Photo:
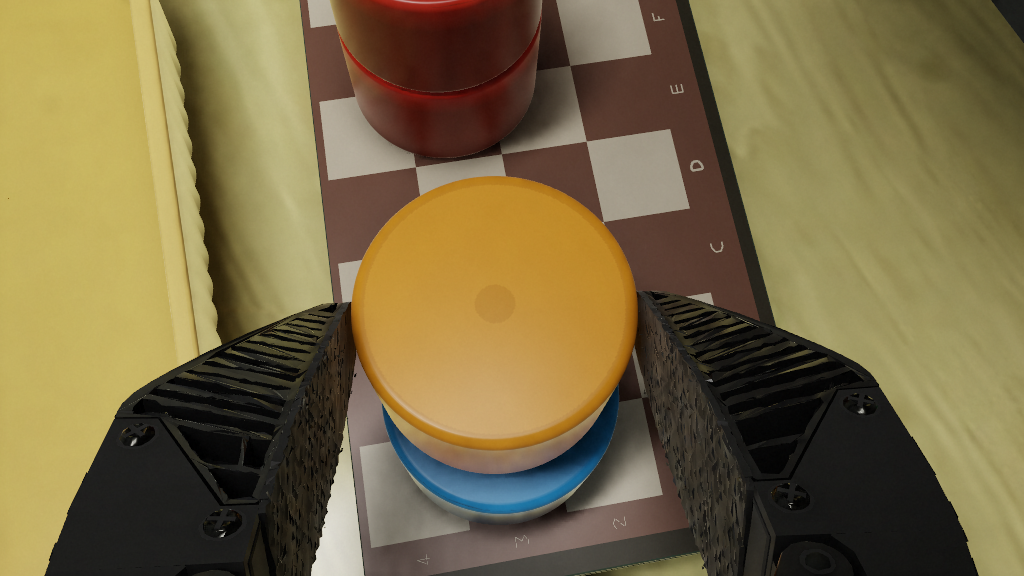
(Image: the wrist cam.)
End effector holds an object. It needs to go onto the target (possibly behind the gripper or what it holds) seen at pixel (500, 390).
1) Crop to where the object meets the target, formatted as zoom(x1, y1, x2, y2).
zoom(240, 76, 740, 576)
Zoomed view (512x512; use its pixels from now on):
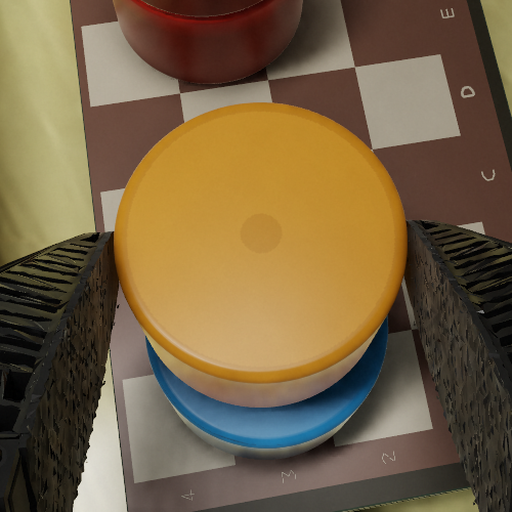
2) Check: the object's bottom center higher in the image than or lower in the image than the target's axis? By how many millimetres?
7 mm higher
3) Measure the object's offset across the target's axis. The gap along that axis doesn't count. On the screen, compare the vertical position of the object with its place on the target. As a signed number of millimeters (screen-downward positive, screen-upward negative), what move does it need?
+7 mm
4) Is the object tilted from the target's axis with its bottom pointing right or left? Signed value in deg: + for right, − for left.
0
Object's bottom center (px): (260, 284)
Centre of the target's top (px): (267, 321)
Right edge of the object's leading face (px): (382, 285)
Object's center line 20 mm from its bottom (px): (260, 258)
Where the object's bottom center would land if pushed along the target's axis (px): (260, 289)
